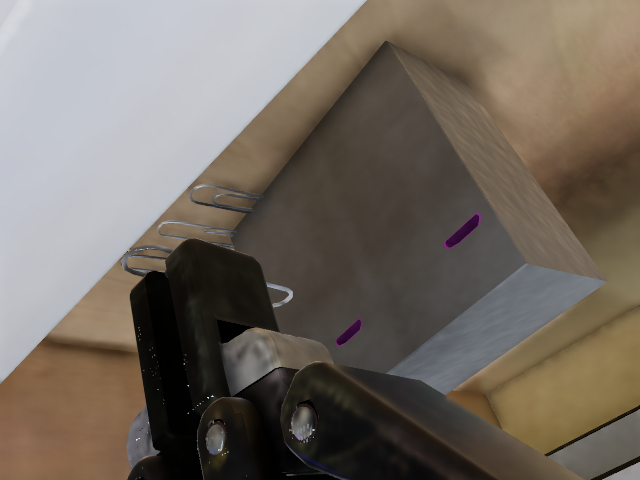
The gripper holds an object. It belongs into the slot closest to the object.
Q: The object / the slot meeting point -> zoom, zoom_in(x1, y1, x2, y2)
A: zoom_in(200, 190, 420, 410)
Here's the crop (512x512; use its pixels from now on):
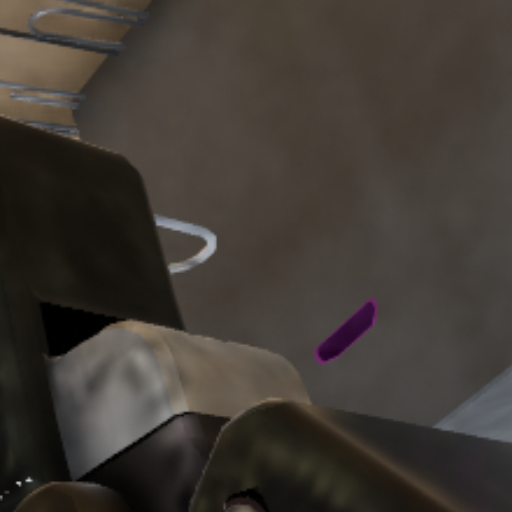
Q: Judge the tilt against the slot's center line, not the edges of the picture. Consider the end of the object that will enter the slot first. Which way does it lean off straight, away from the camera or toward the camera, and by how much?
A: Away from the camera, 7°
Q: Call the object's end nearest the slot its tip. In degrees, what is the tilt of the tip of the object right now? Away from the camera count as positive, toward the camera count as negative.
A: +7°
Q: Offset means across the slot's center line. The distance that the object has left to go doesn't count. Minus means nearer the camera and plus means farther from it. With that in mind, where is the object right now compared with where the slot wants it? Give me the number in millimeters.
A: -5.7 mm
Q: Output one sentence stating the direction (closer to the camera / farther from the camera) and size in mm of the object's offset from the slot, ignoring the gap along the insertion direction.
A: The object is 5.7 mm closer to the camera.
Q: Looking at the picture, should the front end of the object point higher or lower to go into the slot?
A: higher
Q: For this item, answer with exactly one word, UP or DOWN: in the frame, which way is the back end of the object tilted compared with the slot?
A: UP
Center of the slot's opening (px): [347, 334]
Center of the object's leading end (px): [204, 258]
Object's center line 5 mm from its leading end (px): [172, 250]
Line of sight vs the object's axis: 46 degrees
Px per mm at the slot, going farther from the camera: 5.5
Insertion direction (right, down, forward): [0.75, 0.14, 0.64]
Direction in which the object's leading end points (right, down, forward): [0.66, 0.26, 0.71]
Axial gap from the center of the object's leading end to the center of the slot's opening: 28.1 mm
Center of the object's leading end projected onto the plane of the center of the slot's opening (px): [383, 276]
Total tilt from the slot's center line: 10 degrees
